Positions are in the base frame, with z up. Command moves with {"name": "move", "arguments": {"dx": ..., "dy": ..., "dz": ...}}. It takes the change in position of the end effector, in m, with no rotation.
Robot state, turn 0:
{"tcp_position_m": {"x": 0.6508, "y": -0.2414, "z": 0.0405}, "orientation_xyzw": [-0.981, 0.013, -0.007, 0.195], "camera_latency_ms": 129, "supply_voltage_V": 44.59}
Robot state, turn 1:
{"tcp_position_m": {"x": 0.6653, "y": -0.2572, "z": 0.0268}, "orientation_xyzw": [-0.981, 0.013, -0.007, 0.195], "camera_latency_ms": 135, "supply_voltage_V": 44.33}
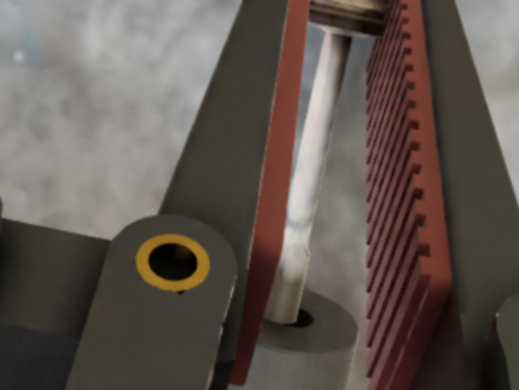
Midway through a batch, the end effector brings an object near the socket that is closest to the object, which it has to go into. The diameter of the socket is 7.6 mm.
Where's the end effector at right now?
{"x": 0.6653, "y": -0.2572, "z": 0.0268}

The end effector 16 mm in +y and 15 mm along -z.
{"name": "move", "arguments": {"dx": 0.0000, "dy": 0.0160, "dz": -0.0150}}
